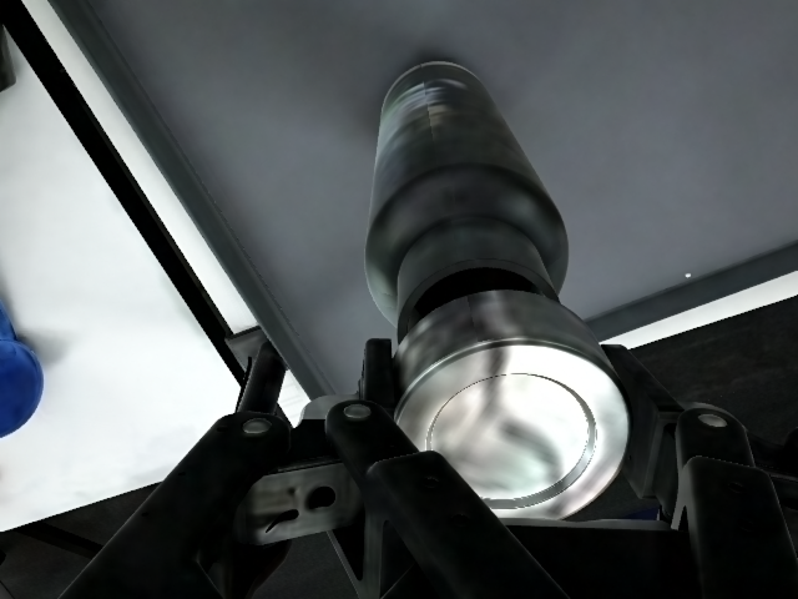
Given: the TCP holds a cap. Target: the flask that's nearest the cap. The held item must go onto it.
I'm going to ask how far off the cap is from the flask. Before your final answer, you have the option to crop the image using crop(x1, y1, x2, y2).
crop(320, 140, 700, 520)
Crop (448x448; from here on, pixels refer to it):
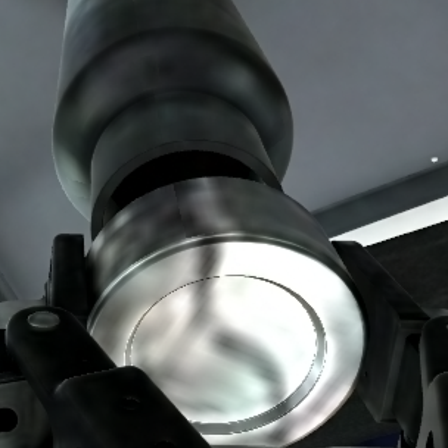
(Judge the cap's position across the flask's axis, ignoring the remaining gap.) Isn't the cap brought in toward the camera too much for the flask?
No
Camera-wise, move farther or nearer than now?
Nearer
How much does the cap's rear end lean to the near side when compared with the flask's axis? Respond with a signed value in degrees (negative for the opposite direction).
2
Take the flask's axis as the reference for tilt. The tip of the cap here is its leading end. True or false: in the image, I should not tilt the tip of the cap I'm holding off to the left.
True
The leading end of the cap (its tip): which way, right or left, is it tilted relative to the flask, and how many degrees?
Left, 2°
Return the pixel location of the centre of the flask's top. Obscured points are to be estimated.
(189, 228)
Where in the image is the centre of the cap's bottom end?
(206, 290)
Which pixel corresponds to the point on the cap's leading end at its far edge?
(227, 386)
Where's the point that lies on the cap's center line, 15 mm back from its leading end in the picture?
(218, 332)
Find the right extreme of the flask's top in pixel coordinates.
(289, 207)
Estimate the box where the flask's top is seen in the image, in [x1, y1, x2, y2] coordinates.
[90, 139, 289, 306]
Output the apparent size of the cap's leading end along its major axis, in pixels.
258 px
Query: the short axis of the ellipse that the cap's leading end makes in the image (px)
211 px
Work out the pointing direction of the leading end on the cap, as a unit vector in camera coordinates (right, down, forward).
[-0.02, -0.44, 0.90]
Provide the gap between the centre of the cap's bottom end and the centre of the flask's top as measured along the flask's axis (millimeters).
22.1 mm
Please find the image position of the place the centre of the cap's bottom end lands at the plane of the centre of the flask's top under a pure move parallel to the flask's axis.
(194, 235)
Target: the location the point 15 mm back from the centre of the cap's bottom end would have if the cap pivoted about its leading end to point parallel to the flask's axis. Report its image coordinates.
(216, 335)
